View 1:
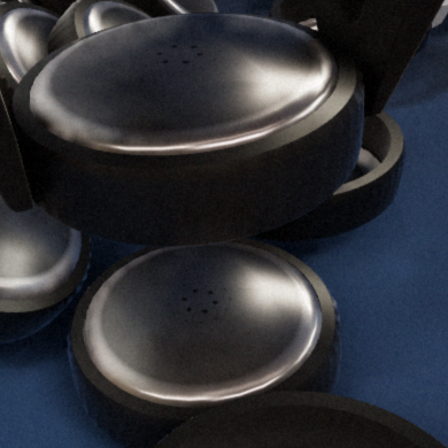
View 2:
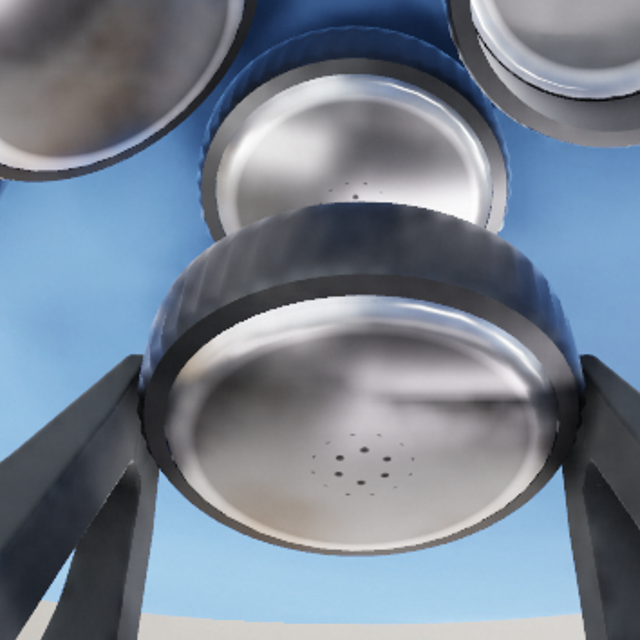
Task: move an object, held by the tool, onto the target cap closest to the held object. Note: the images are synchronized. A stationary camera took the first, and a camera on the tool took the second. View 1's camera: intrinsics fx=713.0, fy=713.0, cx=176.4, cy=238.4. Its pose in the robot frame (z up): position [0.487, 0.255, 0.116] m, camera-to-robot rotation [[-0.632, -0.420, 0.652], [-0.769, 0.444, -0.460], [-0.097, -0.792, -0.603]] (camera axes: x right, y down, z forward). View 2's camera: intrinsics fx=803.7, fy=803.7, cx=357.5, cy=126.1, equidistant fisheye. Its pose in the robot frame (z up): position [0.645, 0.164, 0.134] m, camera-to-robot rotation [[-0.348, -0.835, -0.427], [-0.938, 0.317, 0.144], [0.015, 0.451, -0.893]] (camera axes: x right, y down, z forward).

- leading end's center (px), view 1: (188, 144)
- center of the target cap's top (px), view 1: (199, 300)
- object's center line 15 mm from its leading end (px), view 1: (180, 62)
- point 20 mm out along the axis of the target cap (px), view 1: (191, 221)
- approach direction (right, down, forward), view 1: [0.10, 0.79, 0.60]
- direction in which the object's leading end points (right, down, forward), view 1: [0.09, 0.78, 0.61]
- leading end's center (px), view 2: (360, 373)
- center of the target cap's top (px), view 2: (354, 212)
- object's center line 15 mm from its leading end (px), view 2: (362, 458)
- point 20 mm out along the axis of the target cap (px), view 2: (356, 284)
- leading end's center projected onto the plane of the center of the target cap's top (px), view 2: (356, 221)
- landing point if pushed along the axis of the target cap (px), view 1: (204, 305)
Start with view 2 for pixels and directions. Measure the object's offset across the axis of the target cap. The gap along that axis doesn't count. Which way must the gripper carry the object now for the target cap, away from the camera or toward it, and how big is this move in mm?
Toward the camera, 2 mm.
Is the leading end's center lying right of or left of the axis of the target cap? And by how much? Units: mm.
0 mm
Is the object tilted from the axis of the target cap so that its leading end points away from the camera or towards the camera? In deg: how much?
towards, 1 degree
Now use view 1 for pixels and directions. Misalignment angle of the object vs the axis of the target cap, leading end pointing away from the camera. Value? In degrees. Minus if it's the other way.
1
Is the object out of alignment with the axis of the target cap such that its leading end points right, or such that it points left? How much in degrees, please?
0 degrees
